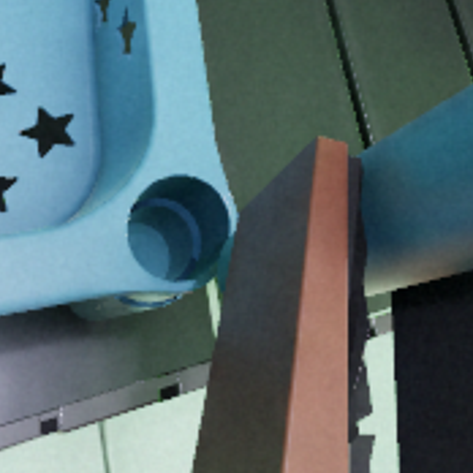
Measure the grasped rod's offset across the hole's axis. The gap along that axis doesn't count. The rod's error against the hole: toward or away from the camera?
Away

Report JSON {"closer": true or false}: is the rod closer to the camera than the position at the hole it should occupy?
{"closer": false}

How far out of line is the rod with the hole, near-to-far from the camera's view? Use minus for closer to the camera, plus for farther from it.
+8 mm

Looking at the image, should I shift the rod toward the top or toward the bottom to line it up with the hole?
Shift it toward the top of the image.

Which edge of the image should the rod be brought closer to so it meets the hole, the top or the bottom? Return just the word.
top

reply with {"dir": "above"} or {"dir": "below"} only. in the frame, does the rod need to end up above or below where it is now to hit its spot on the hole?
{"dir": "above"}
